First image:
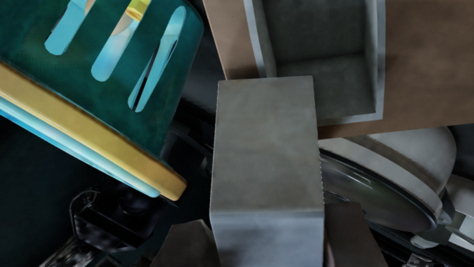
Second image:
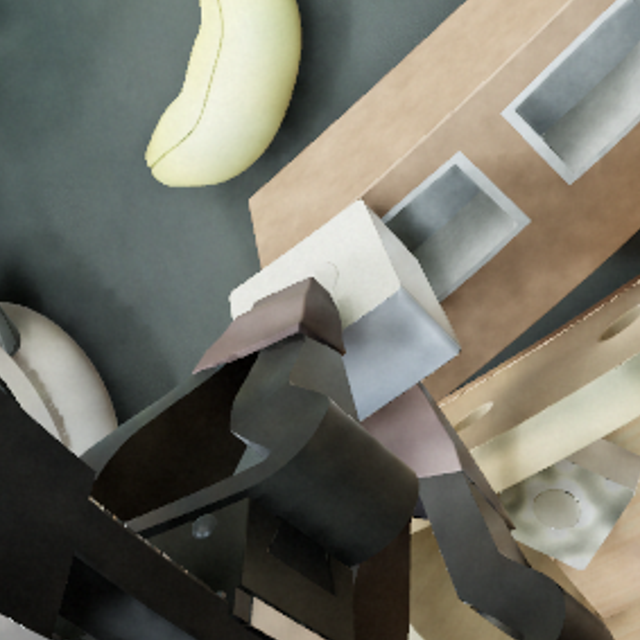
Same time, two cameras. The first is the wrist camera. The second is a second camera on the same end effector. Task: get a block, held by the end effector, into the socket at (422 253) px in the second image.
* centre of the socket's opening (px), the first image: [320, 59]
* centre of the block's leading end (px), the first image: [269, 128]
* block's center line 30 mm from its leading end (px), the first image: [271, 233]
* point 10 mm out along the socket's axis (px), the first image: [323, 91]
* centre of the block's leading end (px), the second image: [323, 276]
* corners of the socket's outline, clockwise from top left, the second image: [320, 279], [454, 162], [519, 225], [391, 335]
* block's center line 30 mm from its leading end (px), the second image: [348, 354]
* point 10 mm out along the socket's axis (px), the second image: [433, 275]
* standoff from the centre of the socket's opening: 3 mm
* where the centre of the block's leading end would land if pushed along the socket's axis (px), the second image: [321, 270]
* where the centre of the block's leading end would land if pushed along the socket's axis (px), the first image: [269, 120]
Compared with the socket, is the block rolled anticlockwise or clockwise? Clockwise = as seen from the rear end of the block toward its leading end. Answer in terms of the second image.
clockwise
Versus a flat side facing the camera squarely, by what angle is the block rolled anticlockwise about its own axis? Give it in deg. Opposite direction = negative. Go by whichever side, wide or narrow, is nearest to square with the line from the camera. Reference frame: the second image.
22.9
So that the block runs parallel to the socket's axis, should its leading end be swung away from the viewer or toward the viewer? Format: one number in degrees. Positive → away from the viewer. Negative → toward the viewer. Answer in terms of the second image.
-0.4
